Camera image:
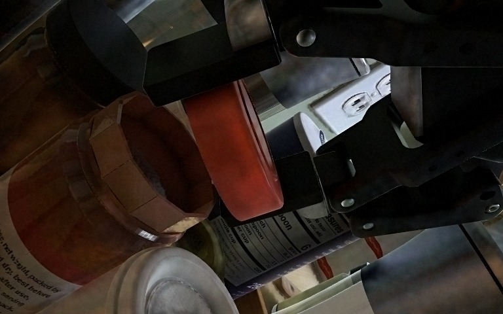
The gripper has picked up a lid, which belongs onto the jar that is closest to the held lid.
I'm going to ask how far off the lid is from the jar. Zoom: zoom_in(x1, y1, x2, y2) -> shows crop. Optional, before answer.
zoom_in(40, 40, 300, 300)
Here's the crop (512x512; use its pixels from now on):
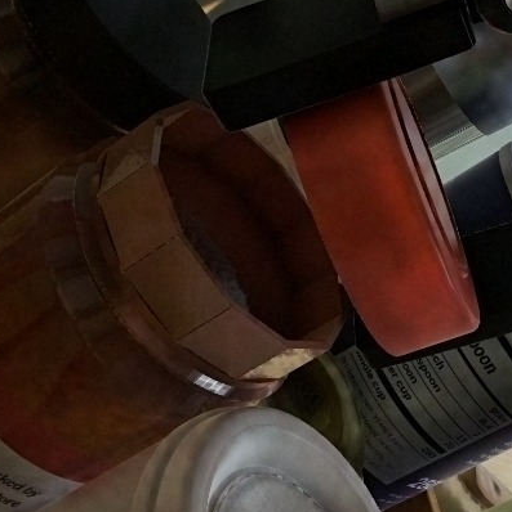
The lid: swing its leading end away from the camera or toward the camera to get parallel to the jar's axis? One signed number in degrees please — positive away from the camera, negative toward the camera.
9
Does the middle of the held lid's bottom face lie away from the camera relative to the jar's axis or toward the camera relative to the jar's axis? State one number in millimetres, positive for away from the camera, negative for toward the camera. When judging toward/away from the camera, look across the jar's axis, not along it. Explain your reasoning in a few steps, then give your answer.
Leading end at [344, 200], jar at [259, 222]
Gap along the axis ≈ 14.2 mm
Pushed straight on, it lands at [279, 242]
Its miss has a component of 5.8 px away from the camera
Scale that way ≈ 2.51 px/mm
Offset = 5.8 / 2.51 = 2.3 mm
Answer: 2.3
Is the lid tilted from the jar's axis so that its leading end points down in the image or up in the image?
Up
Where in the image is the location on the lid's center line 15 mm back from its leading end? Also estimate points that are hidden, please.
[428, 170]
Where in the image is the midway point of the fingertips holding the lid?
[278, 220]
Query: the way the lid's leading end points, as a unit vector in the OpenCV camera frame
[-0.93, 0.34, 0.11]
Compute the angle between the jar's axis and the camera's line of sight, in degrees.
65°
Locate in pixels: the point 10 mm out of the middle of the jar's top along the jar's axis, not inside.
[305, 193]
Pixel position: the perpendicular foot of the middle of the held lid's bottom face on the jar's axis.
[325, 180]
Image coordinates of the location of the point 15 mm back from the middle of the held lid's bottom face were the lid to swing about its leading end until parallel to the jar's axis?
[417, 154]
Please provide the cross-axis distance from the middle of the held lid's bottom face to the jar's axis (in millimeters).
5.2 mm
